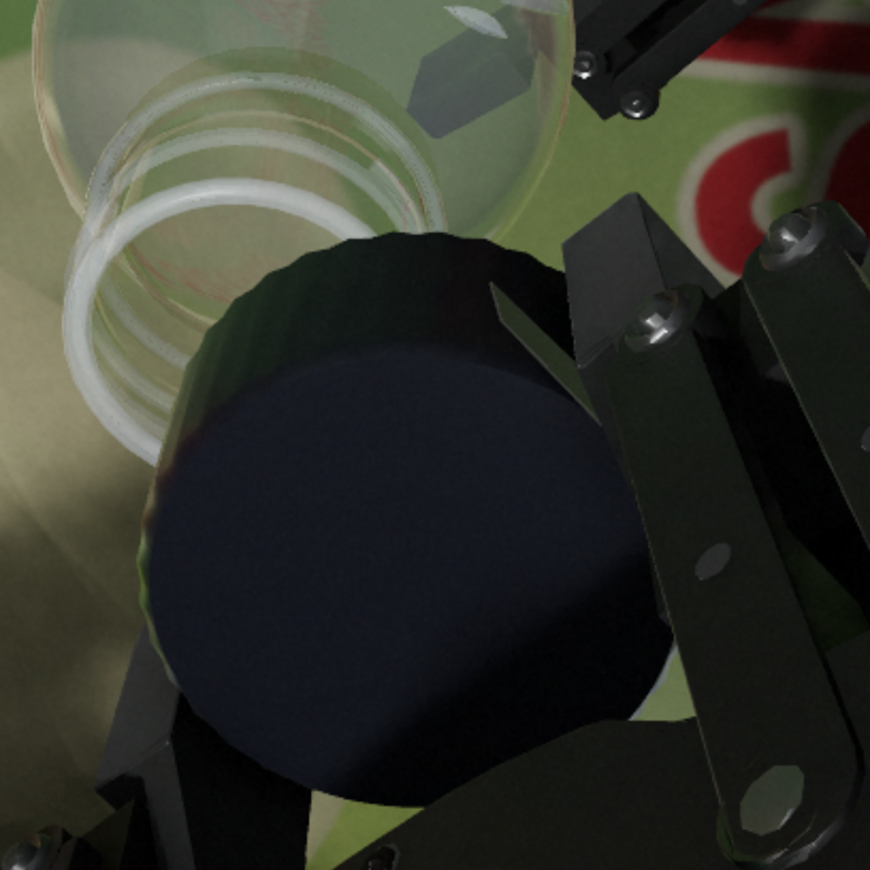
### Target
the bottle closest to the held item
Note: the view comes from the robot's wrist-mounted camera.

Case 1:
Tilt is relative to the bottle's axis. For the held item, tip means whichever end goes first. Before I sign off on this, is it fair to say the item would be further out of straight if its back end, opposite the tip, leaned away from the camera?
No

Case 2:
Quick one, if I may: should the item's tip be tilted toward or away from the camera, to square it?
Toward

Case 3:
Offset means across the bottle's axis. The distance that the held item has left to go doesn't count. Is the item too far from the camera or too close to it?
Too close to the camera, by 6.6 mm.

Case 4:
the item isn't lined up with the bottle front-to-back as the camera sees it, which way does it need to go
back, away from the camera

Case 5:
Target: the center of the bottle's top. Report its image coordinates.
(241, 347)

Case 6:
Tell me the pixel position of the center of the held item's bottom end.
(418, 459)

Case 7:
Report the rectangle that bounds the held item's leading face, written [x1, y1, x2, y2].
[170, 231, 671, 668]

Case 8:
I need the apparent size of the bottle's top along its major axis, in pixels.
362

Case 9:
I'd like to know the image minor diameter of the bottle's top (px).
301

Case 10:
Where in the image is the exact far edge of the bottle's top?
(223, 495)

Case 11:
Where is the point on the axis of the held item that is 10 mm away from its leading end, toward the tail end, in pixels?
(416, 530)

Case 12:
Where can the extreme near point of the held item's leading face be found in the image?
(455, 233)

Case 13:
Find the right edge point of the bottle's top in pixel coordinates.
(422, 373)

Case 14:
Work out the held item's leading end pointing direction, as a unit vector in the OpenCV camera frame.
[0.02, -0.34, 0.94]

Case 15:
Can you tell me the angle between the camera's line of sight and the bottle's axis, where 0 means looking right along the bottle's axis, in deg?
34

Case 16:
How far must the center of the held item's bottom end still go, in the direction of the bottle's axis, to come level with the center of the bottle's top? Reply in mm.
22.2 mm

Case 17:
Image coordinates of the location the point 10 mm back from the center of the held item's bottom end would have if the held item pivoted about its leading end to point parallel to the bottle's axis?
(413, 539)

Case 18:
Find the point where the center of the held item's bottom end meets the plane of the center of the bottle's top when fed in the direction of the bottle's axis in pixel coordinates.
(428, 311)

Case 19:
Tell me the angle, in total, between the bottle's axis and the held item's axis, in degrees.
5
